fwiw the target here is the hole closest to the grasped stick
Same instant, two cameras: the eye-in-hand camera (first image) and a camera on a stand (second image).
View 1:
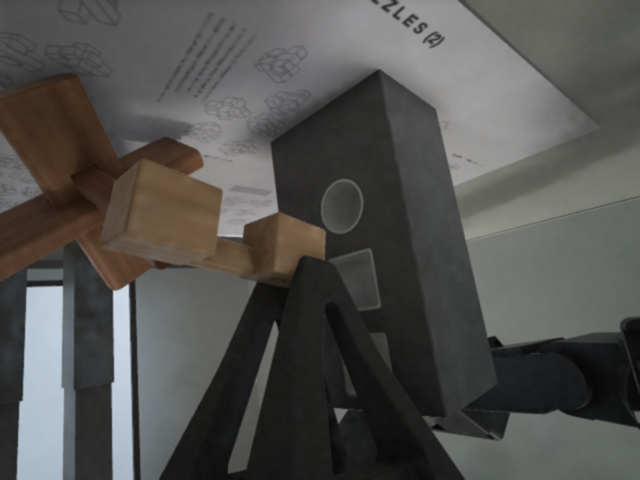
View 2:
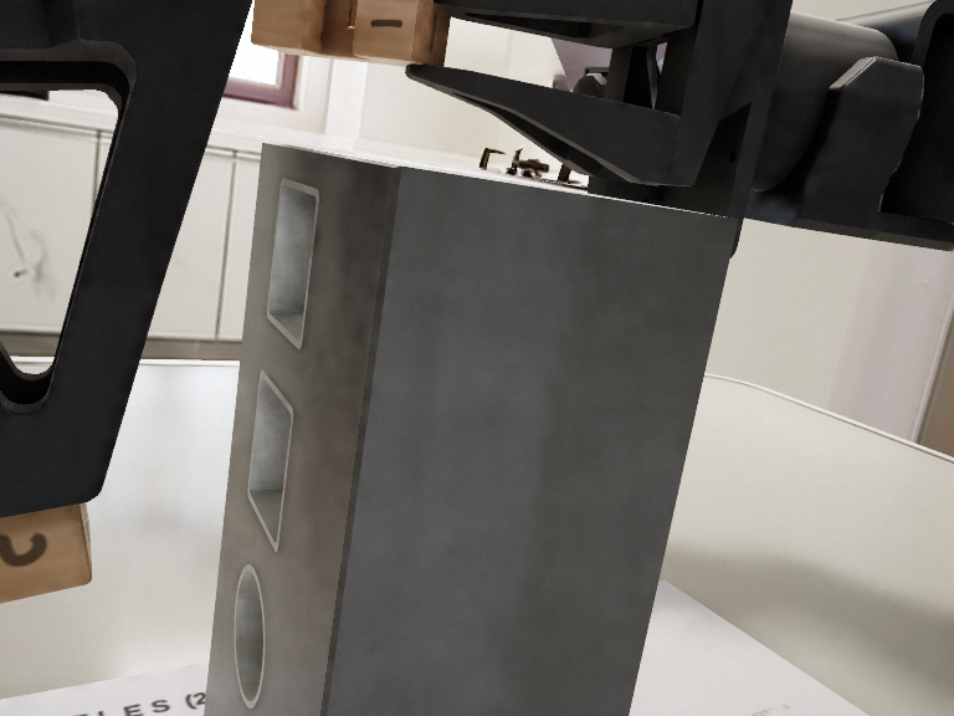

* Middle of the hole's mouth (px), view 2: (268, 456)
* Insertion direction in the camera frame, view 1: [0.69, 0.06, 0.72]
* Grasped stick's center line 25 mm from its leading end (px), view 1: (248, 242)
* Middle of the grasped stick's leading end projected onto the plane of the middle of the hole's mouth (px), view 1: (354, 261)

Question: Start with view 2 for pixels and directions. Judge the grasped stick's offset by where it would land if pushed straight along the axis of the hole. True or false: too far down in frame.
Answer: True
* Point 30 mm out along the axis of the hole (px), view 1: (298, 284)
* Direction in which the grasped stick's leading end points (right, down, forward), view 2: [0.91, -0.14, 0.39]
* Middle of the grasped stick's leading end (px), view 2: (83, 501)
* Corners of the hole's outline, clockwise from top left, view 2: (261, 375), (291, 414), (276, 546), (248, 491)
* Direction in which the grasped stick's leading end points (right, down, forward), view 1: [0.69, 0.25, 0.68]
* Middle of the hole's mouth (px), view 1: (352, 282)
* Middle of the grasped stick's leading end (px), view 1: (306, 259)

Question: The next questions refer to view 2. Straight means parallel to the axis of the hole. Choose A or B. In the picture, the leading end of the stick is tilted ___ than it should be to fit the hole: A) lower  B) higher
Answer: B
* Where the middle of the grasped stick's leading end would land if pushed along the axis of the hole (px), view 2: (260, 496)

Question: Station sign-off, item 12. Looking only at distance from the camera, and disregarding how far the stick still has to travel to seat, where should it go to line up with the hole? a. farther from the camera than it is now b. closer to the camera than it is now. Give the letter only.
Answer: b

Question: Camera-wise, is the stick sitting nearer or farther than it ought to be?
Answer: farther

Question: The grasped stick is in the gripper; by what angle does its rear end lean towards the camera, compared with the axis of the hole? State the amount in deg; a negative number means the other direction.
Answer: -5.3
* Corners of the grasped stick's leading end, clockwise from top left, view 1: (290, 239), (327, 229), (325, 283), (287, 288)

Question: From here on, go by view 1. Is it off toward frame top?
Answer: Yes

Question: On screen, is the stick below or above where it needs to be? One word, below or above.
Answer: above

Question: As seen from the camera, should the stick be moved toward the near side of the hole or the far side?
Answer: far

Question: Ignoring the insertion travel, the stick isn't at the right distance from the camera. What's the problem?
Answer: It's too close to the camera.
